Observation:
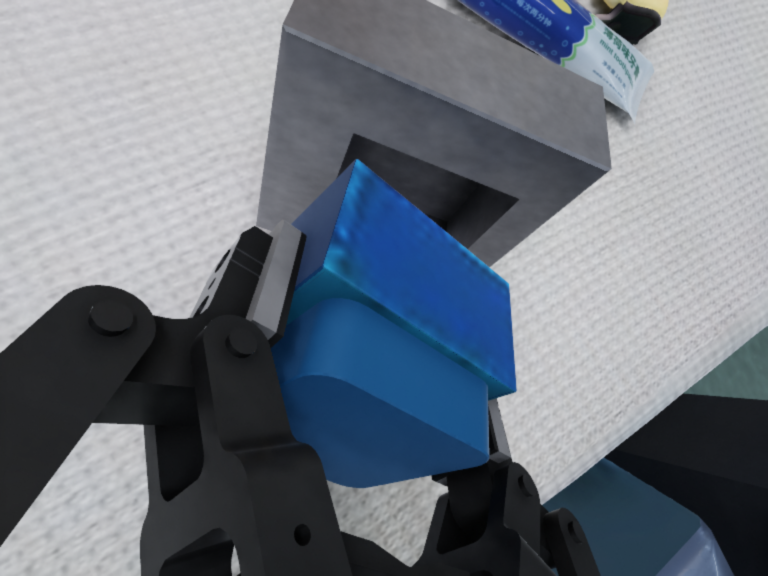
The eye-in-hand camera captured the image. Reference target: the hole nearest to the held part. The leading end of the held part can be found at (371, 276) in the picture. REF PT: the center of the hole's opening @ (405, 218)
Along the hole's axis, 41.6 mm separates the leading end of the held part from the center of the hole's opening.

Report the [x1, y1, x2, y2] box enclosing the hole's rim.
[316, 132, 519, 274]
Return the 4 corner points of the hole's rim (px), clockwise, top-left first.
(353, 132), (519, 199), (440, 274), (316, 232)
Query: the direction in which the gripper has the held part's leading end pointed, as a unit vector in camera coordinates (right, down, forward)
[0.14, -0.76, 0.64]
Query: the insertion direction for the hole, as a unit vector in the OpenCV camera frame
[0.17, -0.87, 0.46]
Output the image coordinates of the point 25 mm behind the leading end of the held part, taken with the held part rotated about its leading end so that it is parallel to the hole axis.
(355, 346)
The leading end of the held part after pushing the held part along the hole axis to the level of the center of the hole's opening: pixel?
(391, 181)
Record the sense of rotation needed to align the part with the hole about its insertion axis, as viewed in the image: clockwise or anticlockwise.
anticlockwise
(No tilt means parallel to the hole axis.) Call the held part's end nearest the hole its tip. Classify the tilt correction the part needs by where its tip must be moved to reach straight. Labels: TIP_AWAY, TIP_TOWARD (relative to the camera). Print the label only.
TIP_TOWARD
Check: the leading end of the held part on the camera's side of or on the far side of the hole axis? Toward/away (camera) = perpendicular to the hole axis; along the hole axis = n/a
Camera's side
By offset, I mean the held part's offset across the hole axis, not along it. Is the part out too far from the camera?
No
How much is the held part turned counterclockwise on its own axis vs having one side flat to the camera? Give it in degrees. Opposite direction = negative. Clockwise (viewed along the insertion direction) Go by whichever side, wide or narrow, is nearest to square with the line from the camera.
-32
